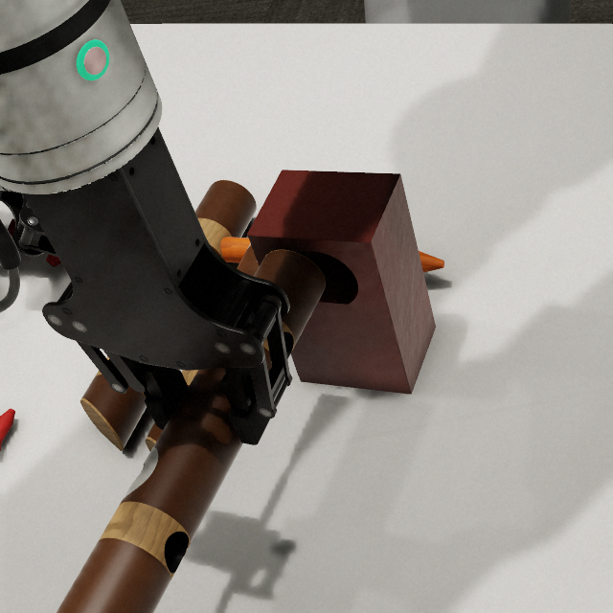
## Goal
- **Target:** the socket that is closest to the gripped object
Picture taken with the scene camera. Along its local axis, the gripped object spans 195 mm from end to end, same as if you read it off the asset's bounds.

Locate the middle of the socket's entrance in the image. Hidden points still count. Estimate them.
[321, 279]
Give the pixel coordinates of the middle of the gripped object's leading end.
[293, 274]
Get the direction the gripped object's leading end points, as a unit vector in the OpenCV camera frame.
[0.38, -0.71, 0.60]
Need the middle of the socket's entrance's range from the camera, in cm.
51.3 cm
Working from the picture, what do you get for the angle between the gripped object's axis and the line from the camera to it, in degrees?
52.0°
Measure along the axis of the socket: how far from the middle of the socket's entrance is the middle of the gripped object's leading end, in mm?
4.9 mm
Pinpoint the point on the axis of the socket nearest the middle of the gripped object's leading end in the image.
[318, 287]
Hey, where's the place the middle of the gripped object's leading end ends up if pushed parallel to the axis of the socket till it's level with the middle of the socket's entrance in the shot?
[297, 267]
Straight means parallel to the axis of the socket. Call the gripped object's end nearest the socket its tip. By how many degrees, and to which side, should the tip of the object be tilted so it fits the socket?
2.5° to the left
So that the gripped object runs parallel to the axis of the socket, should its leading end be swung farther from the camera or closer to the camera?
Farther
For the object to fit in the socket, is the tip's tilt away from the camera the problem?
No
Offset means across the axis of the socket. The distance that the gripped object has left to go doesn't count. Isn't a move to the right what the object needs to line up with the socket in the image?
Yes
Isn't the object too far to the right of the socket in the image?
No
